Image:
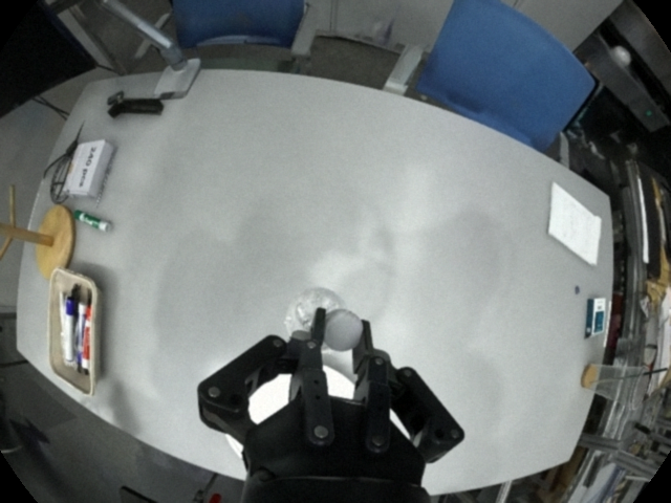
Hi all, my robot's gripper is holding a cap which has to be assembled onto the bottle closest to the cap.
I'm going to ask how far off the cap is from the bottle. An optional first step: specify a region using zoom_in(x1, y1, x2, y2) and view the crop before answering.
zoom_in(290, 250, 410, 370)
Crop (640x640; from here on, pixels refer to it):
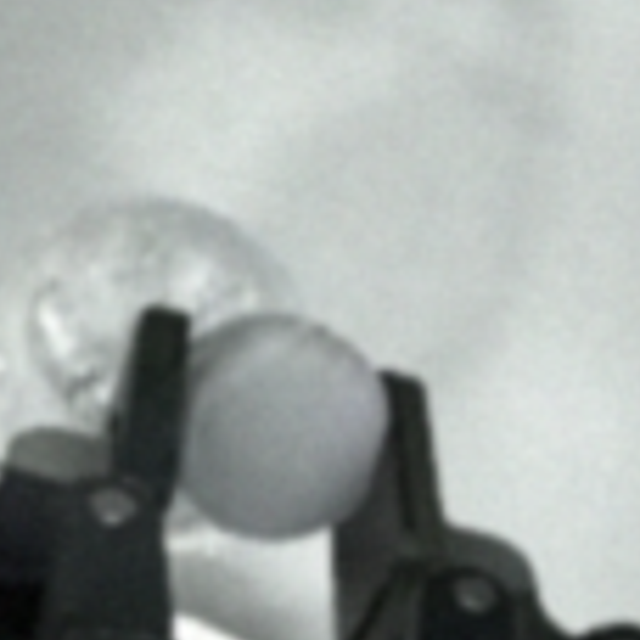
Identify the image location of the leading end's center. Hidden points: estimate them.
(264, 418)
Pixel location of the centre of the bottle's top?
(152, 425)
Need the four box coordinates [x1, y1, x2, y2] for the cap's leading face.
[155, 310, 371, 523]
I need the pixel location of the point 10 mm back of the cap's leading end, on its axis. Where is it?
(276, 430)
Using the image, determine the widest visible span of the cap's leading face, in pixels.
219 px
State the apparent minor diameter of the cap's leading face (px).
210 px
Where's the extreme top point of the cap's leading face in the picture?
(264, 310)
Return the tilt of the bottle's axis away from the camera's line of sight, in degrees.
9 degrees
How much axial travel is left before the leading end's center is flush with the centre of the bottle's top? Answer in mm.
Unclear when looking along the axis: about 3 to 25 mm. A look from the side would help.
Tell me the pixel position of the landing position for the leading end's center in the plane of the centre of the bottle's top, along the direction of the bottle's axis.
(259, 410)
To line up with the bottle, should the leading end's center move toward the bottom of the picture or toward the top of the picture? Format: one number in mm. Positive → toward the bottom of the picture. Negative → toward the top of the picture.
2.0
